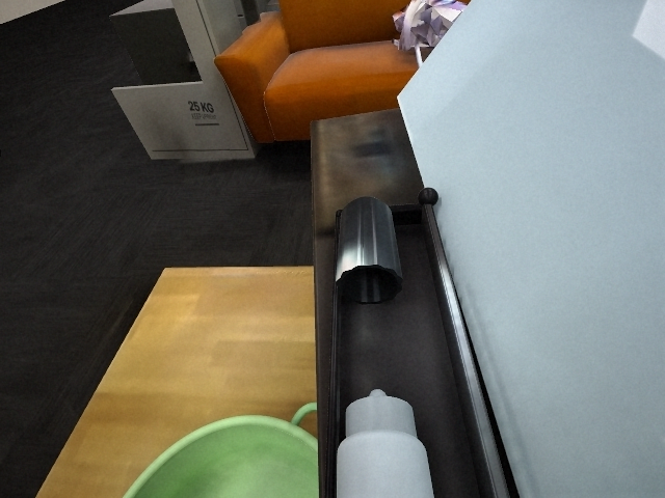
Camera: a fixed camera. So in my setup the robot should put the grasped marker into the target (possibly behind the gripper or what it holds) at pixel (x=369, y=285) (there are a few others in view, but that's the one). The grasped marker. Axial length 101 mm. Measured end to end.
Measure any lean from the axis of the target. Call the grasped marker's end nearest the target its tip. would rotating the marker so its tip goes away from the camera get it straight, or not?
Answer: no
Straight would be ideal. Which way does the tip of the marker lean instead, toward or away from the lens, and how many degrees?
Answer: Away from the lens, 7°
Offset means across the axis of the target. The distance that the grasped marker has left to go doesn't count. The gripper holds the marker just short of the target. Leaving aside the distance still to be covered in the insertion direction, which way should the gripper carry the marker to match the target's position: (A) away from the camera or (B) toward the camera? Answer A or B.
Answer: B
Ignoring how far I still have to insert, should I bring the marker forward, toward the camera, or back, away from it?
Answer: I should bring it forward.
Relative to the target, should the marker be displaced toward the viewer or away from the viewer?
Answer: Toward the viewer
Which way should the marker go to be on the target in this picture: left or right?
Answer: left
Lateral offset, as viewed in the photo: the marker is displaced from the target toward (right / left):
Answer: Right
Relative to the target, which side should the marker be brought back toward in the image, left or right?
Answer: Left
